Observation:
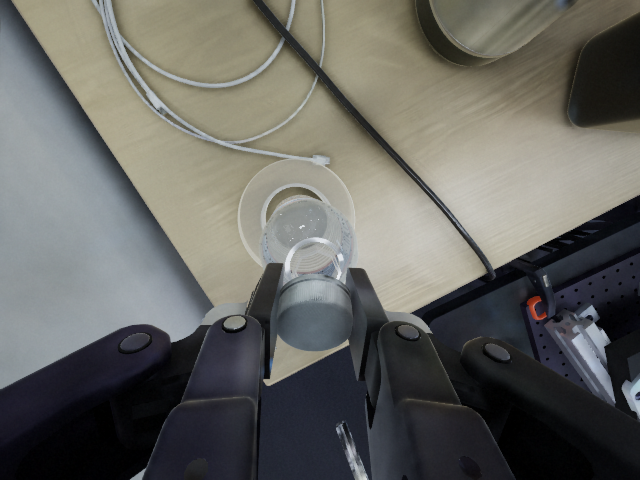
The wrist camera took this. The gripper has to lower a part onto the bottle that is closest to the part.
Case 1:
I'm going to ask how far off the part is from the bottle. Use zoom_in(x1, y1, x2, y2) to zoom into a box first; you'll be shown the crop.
zoom_in(240, 200, 400, 360)
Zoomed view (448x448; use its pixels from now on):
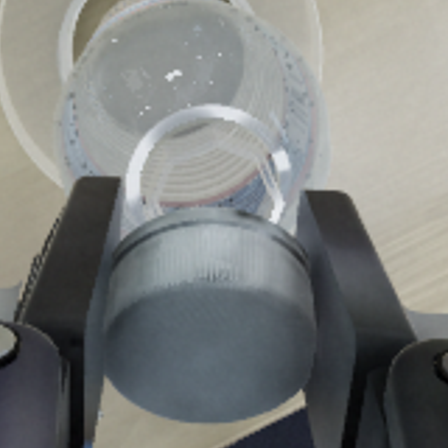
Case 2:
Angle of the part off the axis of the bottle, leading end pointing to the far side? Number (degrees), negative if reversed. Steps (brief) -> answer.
Leading end at (209, 286)
10 mm back along its center line: (209, 345)
If it were straight, that would be at (217, 322)
The difference has a component of 23.2 px to the far side
At about 7.32 px/mm, that's 23.2 / 7.32 = 3.2 mm
Its tail end leans asin(3.2 / 10) = 19° that way, so its leading end points to the near side
=> -19
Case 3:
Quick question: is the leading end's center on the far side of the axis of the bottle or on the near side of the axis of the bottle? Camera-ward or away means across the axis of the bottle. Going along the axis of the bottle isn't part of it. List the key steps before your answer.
Leading end at (209, 286), bottle at (216, 206)
Gap along the axis ≈ 23.9 mm
Pushed straight on, it lands at (195, 224)
Its miss has a component of 11.8 px to the far side
Scale that way ≈ 5.57 px/mm
Offset = 11.8 / 5.57 = 2.1 mm
=> far side
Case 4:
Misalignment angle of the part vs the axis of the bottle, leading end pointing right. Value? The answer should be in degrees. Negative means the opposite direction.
+10
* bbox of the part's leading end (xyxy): [104, 205, 313, 356]
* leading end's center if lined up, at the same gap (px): (235, 263)
